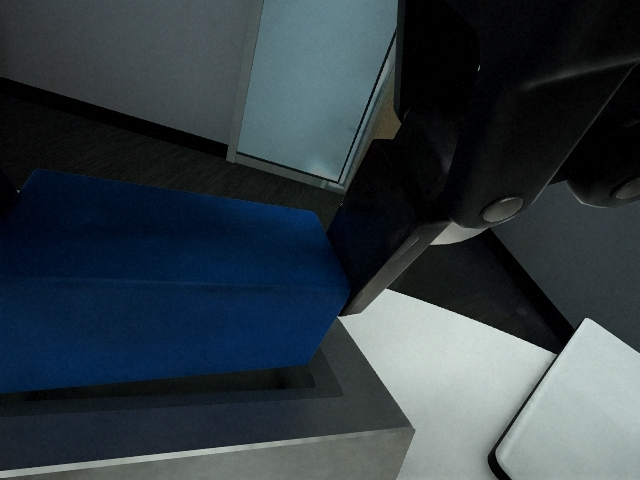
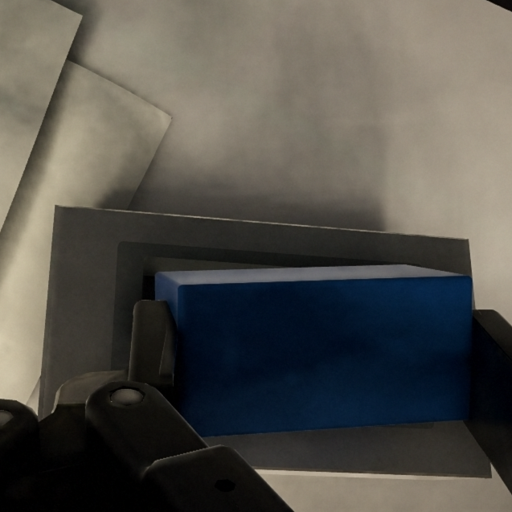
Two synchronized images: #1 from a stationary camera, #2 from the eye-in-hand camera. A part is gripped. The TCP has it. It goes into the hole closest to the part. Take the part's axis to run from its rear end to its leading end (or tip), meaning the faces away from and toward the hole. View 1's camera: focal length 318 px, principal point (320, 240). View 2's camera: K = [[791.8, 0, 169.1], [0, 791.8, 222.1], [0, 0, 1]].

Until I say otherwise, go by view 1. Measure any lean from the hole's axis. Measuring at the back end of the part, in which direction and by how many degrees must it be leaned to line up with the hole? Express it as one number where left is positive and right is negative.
+2°
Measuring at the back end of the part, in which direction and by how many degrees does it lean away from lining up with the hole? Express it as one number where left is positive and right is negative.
-2°
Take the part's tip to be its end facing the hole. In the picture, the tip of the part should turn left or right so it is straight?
right
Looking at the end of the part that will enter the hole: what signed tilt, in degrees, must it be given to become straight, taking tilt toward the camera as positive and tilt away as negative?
21°
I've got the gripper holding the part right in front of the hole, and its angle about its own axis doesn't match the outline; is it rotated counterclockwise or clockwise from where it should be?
It's rotated 6° counterclockwise from where it should be.
